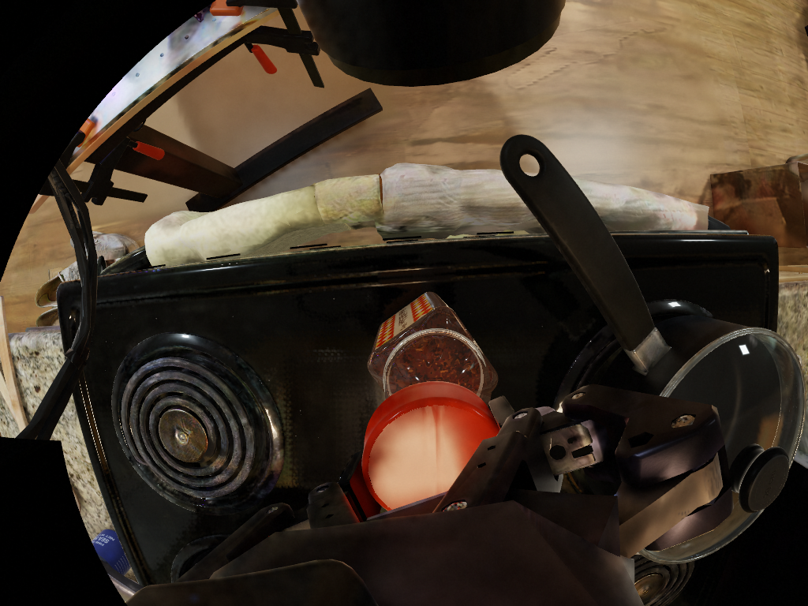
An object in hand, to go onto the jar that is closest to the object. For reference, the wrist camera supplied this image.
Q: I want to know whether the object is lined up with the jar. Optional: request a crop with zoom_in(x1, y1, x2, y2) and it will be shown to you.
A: zoom_in(300, 270, 570, 540)
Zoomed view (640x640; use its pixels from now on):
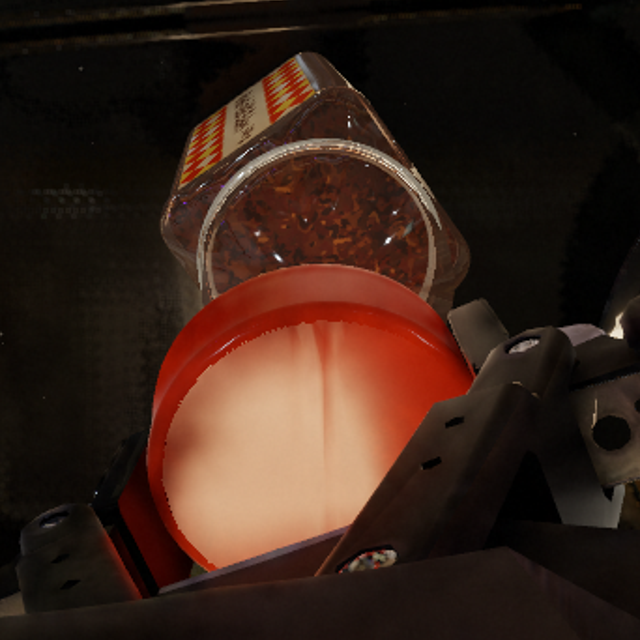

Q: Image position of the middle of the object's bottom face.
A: [312, 411]

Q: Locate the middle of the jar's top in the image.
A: [329, 291]

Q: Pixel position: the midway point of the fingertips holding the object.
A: [323, 416]

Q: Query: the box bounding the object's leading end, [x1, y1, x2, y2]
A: [154, 262, 465, 542]

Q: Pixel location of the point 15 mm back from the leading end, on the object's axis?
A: [319, 449]

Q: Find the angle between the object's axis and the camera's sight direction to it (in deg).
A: 26 degrees

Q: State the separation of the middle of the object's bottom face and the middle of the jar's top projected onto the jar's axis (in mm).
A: 24.7 mm

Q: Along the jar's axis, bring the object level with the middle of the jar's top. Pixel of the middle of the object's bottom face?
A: [304, 359]

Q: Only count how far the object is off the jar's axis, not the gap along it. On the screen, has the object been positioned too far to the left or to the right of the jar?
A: It has been positioned too far to the left.

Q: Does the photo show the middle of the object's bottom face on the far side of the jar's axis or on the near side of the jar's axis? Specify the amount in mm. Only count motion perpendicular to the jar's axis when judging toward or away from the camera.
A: far side, 13.3 mm

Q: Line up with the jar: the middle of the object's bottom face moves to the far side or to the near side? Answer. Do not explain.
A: near side
